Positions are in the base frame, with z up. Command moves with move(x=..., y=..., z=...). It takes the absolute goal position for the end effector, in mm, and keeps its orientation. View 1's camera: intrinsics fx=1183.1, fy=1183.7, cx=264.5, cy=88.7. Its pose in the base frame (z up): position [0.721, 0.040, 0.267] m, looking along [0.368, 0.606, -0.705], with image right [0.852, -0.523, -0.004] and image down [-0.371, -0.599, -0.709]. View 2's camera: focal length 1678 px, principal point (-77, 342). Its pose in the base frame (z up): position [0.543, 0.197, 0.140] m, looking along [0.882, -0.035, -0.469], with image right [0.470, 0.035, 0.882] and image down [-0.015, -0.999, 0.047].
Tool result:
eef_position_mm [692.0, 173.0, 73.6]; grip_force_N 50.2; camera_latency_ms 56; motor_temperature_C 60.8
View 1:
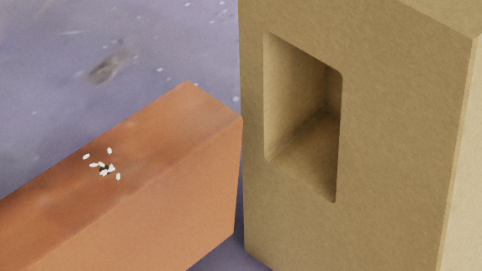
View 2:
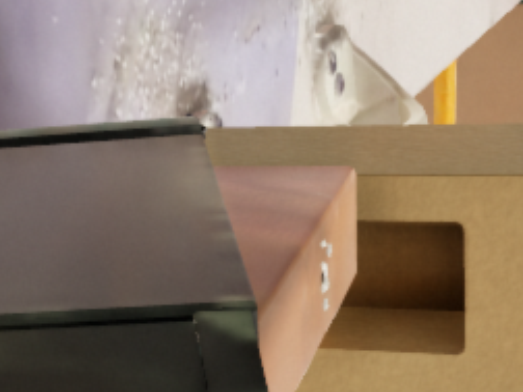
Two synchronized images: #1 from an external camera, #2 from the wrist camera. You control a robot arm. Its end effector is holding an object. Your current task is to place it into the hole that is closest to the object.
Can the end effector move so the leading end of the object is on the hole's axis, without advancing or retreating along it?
move(x=696.6, y=158.6, z=85.3)
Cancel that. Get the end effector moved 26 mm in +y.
move(x=692.0, y=199.0, z=73.6)
